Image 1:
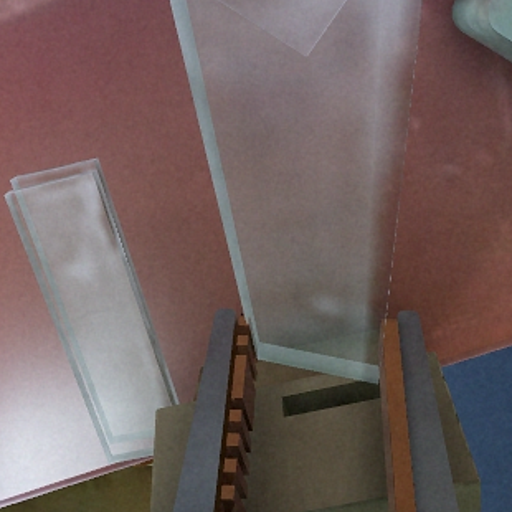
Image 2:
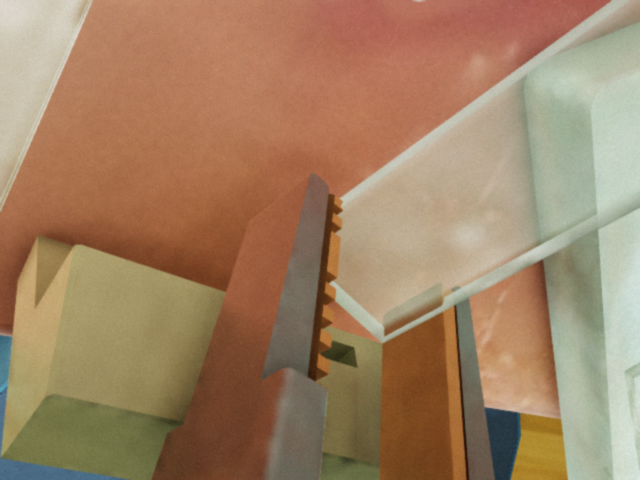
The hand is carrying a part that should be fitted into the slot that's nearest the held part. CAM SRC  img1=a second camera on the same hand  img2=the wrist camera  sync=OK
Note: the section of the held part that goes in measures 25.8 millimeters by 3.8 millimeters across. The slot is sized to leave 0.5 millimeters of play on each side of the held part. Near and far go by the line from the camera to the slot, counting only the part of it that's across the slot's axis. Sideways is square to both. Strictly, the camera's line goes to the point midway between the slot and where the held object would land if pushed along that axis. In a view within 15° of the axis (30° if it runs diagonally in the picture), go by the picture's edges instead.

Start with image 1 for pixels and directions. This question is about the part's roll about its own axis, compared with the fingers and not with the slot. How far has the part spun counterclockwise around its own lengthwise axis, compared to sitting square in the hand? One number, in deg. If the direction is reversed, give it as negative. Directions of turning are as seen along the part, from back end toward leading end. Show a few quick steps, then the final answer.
Across its leading end, its midline runs from (257, 350) to (379, 375)
Square in the fingers, that would run from (255, 361) to (379, 363)
So it's rolled about 11° clockwise
So: -11

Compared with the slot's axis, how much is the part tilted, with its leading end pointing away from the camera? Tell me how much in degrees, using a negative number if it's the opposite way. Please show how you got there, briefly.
If it were straight, the part would be seen about 31° from end-on
It's seen about 25° from end-on
Its back end leans 31 - 25 = 6° closer to the camera, so its leading end points farther from the camera
So: 6

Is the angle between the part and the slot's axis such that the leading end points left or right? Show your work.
Leading end at (316, 362)
50 mm back along its center line: (304, 206)
If it were straight, that would be at (257, 191)
The difference has a component of 39.7 px right
At about 6.79 px/mm, that's 39.7 / 6.79 = 5.8 mm
Its back end leans asin(5.8 / 50) = 7° that way, so its leading end points left
So: left

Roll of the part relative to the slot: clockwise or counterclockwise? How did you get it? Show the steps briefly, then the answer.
Across its leading end, its midline runs from (257, 350) to (379, 375)
Matched to the slot, that would run from (255, 371) to (378, 353)
So it's rolled about 21° clockwise
So: clockwise

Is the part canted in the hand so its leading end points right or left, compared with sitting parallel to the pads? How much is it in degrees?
0°

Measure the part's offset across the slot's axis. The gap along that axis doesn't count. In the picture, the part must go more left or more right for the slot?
More right

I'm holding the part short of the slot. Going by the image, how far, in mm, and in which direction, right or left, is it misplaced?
2.7 mm, left
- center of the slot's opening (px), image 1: (340, 395)
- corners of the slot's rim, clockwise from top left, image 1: (281, 397), (397, 373), (403, 393), (283, 417)
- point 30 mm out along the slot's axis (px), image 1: (316, 319)
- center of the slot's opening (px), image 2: (300, 340)
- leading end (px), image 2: (335, 291)
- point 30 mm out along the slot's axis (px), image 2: (400, 246)
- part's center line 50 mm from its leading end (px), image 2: (593, 129)
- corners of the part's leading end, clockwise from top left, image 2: (285, 237), (385, 328), (382, 343), (279, 251)
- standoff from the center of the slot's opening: 15.2 mm
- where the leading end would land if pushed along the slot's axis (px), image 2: (288, 336)
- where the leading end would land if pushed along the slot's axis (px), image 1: (328, 397)
